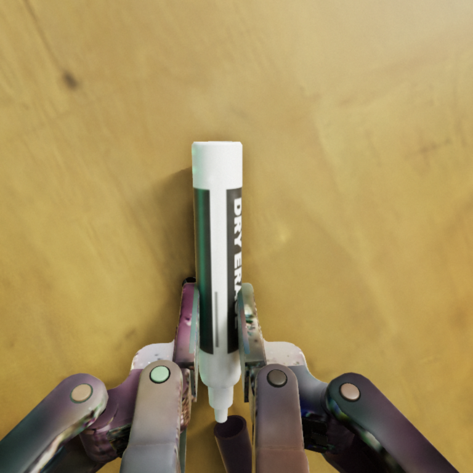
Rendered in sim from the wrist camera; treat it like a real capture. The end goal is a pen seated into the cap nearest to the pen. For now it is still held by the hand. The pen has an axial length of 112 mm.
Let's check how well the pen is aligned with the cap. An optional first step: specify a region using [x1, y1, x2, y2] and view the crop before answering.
[160, 330, 290, 460]
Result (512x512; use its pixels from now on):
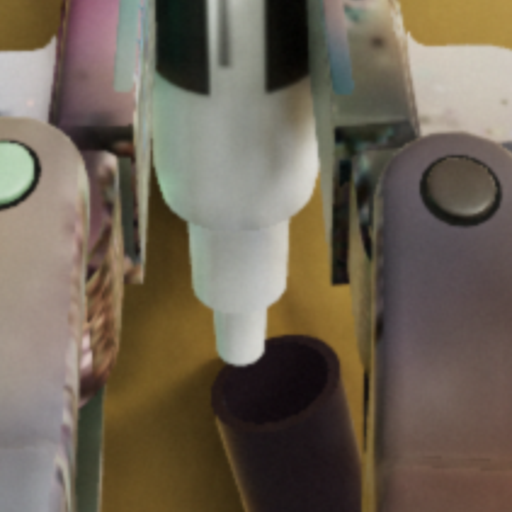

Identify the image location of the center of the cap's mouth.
(275, 381)

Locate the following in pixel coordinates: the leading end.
(240, 347)

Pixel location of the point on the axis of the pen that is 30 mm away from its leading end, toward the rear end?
(236, 98)

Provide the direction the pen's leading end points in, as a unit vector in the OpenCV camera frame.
[0.00, 0.96, 0.26]

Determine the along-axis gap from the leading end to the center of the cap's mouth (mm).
5.8 mm

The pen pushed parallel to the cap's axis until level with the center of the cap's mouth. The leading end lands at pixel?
(253, 393)

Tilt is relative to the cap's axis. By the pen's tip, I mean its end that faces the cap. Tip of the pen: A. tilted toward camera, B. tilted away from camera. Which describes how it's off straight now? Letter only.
B

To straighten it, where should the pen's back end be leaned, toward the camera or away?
It should be leaned away from the camera.

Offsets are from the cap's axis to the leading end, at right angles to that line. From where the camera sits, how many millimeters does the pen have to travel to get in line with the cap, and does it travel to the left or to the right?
2.6 mm, to the right

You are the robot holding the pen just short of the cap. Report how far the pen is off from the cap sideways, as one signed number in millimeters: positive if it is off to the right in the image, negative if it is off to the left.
-2.6 mm

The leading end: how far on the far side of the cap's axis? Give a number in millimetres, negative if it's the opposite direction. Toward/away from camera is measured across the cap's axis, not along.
-0.6

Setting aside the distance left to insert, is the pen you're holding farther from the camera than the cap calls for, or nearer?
Nearer

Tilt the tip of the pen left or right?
Right

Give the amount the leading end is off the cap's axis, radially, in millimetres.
2.7 mm
